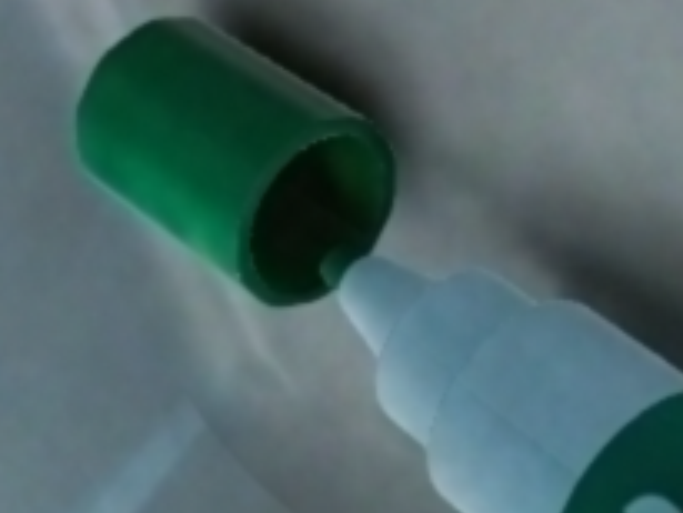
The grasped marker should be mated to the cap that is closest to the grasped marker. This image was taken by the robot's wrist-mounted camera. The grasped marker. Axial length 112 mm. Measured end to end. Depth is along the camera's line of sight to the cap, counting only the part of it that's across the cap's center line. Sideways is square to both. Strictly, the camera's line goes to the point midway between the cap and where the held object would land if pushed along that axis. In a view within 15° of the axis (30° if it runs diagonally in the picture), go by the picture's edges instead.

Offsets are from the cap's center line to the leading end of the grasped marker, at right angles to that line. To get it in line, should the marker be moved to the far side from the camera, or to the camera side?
To the camera side, 4 mm.
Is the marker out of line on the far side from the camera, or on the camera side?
On the far side from the camera, 4 mm.
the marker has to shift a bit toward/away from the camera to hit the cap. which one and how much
toward, 4 mm
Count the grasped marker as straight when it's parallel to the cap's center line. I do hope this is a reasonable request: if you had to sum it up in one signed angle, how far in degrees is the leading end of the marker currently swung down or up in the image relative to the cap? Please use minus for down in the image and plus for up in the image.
+2.7°
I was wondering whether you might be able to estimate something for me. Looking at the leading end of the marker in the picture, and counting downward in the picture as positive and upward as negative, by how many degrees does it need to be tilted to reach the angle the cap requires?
+2.7°
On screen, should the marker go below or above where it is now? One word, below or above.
above
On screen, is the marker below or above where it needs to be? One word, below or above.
below
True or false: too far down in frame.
True
